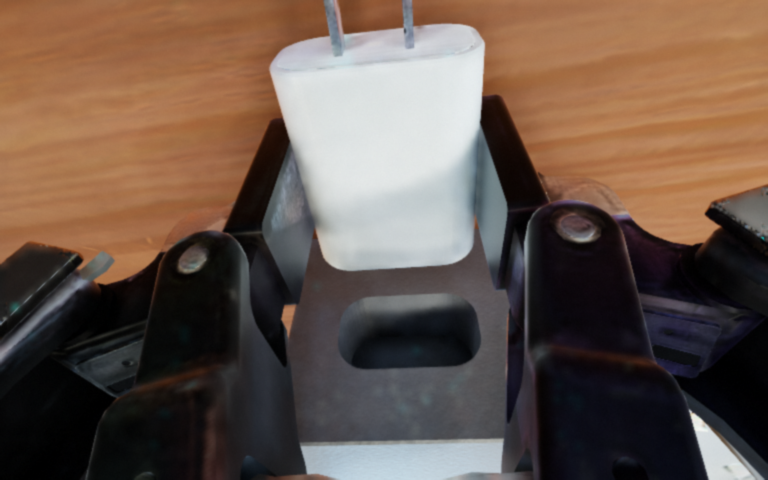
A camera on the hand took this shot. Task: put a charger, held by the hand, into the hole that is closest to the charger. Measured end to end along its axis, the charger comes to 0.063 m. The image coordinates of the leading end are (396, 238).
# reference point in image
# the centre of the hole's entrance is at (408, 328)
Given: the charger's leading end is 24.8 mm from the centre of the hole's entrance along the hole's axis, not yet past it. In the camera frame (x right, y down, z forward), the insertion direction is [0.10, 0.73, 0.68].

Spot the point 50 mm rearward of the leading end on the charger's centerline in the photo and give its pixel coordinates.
(373, 29)
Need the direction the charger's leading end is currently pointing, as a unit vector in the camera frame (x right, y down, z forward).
[0.11, 0.75, 0.65]
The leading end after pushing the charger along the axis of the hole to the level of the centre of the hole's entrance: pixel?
(402, 297)
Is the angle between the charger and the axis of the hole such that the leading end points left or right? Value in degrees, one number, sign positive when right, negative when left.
0.5
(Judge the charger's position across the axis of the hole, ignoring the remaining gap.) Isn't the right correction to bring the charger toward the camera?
Yes
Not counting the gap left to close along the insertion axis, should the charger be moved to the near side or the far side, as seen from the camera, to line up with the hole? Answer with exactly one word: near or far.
near
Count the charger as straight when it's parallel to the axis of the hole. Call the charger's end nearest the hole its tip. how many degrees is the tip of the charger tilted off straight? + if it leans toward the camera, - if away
+1.9°
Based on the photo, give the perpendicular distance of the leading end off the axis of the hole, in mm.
11 mm
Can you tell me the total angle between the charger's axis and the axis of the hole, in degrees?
1.9°
